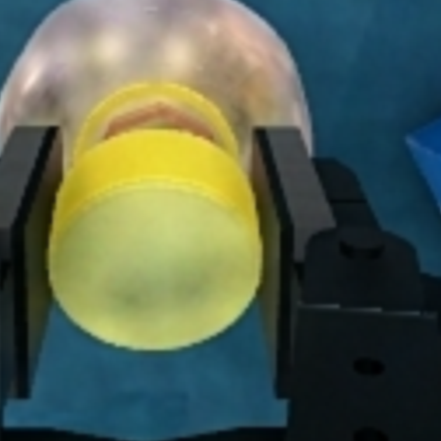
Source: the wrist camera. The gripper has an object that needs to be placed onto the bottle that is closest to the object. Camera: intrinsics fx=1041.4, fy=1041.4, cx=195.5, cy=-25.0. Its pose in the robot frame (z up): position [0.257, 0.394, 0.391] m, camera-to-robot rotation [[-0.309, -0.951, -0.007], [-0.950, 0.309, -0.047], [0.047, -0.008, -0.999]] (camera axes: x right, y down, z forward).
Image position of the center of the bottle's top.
(156, 180)
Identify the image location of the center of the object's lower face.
(155, 210)
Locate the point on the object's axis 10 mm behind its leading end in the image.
(155, 254)
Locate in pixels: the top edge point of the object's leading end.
(155, 124)
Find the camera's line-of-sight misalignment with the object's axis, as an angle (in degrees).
37
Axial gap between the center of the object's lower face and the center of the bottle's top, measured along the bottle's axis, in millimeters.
Hard to tell when looking along the axis: about 8 to 27 mm. A side view would settle it.
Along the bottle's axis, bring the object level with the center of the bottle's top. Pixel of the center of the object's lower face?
(154, 182)
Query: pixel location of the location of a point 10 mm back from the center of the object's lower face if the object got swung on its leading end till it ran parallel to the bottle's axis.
(155, 225)
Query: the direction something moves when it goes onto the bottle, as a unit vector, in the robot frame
[0.00, 0.00, -1.00]
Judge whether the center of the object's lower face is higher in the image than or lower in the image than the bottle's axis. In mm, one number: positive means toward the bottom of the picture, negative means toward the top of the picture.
0
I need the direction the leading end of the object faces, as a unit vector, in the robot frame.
[0.39, -0.13, -0.91]
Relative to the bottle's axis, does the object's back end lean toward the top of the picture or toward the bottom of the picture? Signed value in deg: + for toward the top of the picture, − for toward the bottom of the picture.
-24
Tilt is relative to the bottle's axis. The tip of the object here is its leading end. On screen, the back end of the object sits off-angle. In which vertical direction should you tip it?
Up
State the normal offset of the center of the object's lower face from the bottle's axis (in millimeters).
1
